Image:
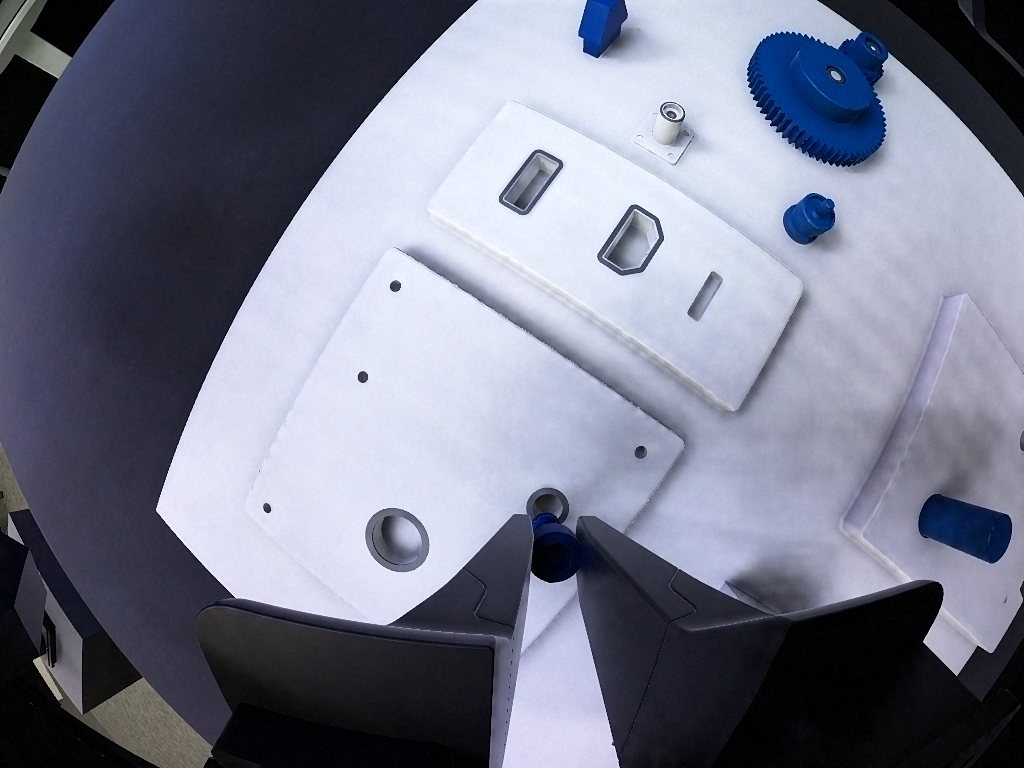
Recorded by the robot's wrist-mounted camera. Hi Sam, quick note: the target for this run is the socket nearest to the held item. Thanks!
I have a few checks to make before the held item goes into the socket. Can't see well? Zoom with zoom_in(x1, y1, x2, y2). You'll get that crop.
zoom_in(490, 470, 590, 570)
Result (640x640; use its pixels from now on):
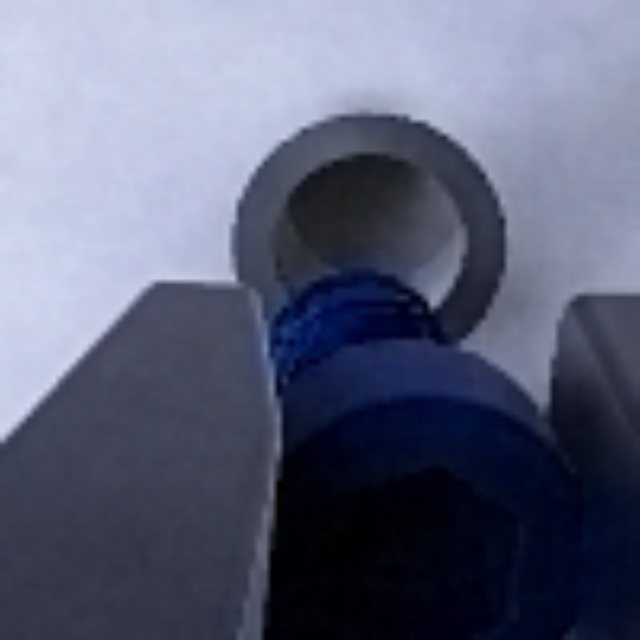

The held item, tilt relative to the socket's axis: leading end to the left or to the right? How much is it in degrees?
6° left

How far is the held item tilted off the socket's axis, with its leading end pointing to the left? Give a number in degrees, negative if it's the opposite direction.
6

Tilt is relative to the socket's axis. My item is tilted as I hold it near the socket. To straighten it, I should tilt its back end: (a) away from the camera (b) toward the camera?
a

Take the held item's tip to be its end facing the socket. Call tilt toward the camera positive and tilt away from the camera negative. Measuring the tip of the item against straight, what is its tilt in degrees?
-3°

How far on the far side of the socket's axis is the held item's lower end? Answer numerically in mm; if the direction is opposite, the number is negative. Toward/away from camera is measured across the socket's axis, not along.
3.7

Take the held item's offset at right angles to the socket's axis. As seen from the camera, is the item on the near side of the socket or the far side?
far
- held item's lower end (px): (353, 354)
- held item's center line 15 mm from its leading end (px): (384, 452)
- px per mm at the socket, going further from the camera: 20.7
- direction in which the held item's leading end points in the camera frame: [-0.01, 0.05, 1.00]
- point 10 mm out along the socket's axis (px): (361, 306)
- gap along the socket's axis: 5.1 mm
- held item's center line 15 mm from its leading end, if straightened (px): (339, 464)
